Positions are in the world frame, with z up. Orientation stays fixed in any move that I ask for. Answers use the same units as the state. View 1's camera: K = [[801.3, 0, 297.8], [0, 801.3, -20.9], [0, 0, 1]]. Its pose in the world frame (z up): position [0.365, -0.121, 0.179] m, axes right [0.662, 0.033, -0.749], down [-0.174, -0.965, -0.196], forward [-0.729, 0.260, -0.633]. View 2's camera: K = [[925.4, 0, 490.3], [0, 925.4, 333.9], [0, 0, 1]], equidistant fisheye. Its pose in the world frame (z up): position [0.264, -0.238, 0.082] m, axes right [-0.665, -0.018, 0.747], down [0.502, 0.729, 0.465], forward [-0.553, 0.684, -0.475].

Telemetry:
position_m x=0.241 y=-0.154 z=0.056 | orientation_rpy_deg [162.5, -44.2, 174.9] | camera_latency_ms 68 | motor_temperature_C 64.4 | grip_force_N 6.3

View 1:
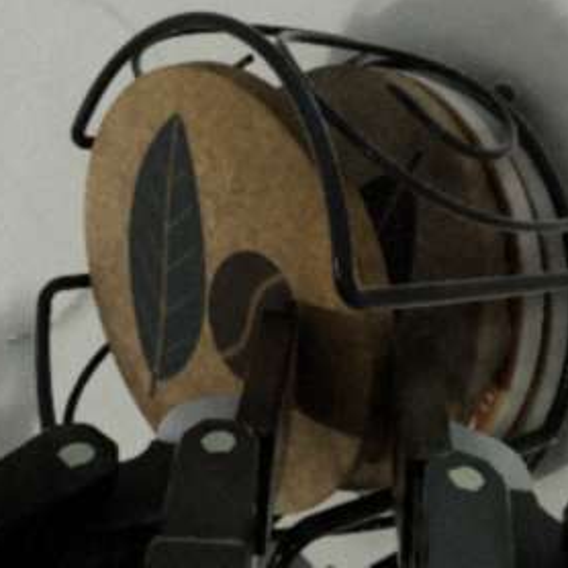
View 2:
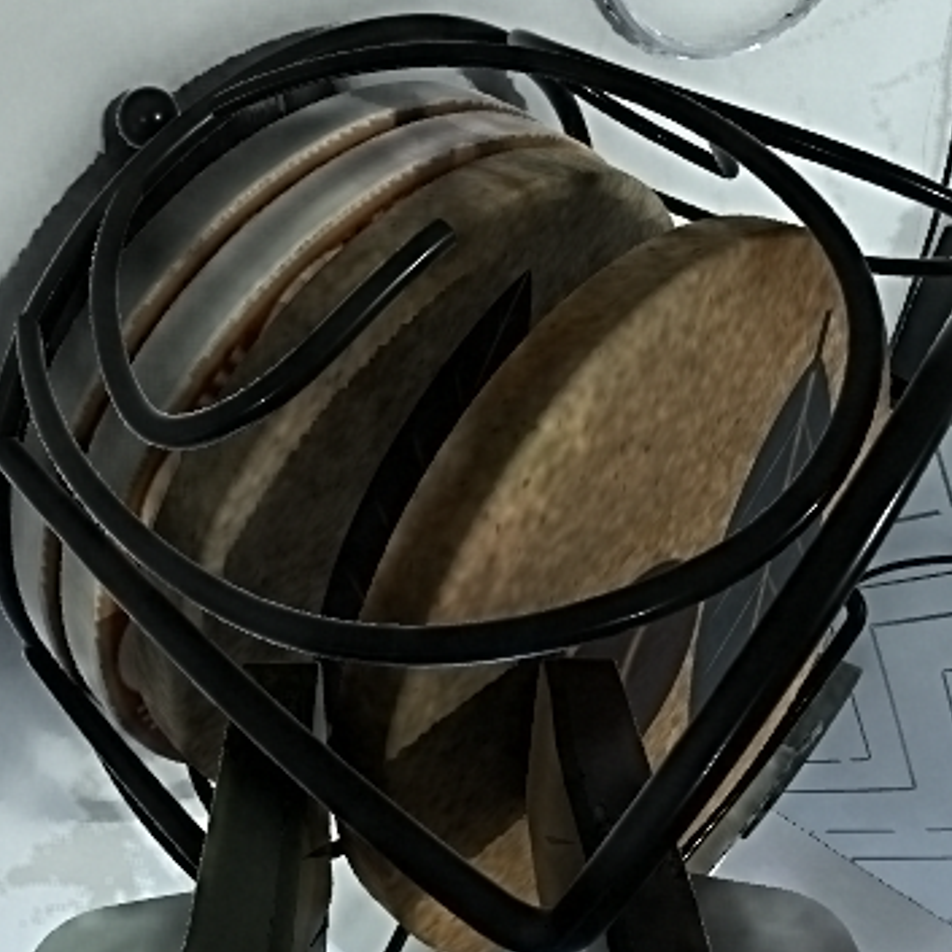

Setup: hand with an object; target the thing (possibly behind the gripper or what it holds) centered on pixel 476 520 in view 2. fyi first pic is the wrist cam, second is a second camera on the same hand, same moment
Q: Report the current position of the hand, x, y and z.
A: x=0.241 y=-0.154 z=0.056

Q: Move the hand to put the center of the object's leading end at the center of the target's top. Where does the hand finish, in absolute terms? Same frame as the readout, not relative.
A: x=0.245 y=-0.152 z=0.030
